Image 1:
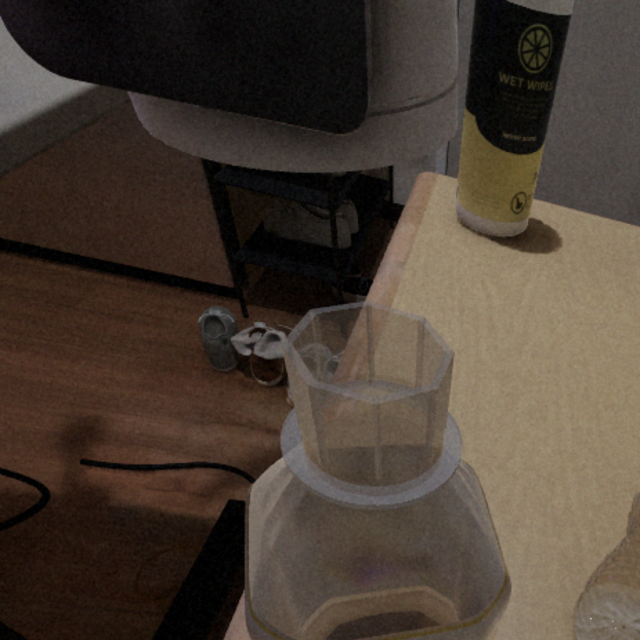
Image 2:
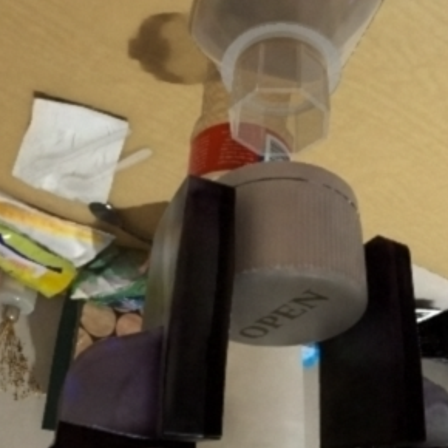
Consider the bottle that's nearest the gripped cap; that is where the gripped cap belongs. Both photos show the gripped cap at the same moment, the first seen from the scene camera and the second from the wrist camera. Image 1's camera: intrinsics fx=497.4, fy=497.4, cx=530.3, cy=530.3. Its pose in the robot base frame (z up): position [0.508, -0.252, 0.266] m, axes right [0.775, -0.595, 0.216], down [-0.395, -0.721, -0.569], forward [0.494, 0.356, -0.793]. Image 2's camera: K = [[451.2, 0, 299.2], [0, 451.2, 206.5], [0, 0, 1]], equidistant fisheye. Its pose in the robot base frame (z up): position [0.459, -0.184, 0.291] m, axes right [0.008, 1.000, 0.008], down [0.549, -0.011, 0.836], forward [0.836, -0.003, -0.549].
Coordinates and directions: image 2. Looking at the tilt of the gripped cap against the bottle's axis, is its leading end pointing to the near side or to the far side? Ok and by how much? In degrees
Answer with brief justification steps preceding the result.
If it were straight, the gripped cap would be seen about 58° from end-on
It's seen about 52° from end-on
Its rear end leans 58 - 52 = 6° to the near side, so its leading end points to the far side
Final answer: far side, 6°
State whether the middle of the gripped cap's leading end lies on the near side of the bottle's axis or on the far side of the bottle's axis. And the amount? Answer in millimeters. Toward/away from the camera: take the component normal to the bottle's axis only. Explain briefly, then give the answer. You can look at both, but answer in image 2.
Image 2: leading end at (277, 216), bottle at (279, 124)
Image 1: leading end at (308, 112), bottle at (371, 347)
Let g be the gap along the axis, d the offset away from image 2's camera, and s the offset to the right in image 2
s ≈ 0.1 mm
In image 2 it looks 17.6 mm out along the axis: 0.72 g + 0.69 d = 17.6
In image 1 it looks -5.3 mm across the axis (right is positive): 0.93 d - 0.38 s = -5.3
Solving: g = 29.9 mm, d = -5.7 mm
Final answer: near side, 5.7 mm
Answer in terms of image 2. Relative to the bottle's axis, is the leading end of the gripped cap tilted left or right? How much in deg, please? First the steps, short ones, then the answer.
Leading end at (277, 216)
20 mm back along its center line: (281, 310)
If it were straight, that would be at (275, 315)
The difference has a component of 5.1 px right
At about 5.9 px/mm, that's 5.1 / 5.9 = 0.9 mm
Its rear end leans asin(0.9 / 20) = 3° that way, so its leading end points left
Final answer: left, 3°
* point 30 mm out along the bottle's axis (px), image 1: (361, 112)
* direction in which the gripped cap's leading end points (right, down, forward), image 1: [-0.11, 0.56, 0.82]
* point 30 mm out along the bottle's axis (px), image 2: (277, 232)
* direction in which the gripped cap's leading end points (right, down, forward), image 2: [-0.06, -0.78, 0.63]
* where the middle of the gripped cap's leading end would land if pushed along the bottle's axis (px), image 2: (280, 108)
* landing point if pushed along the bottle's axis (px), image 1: (335, 354)
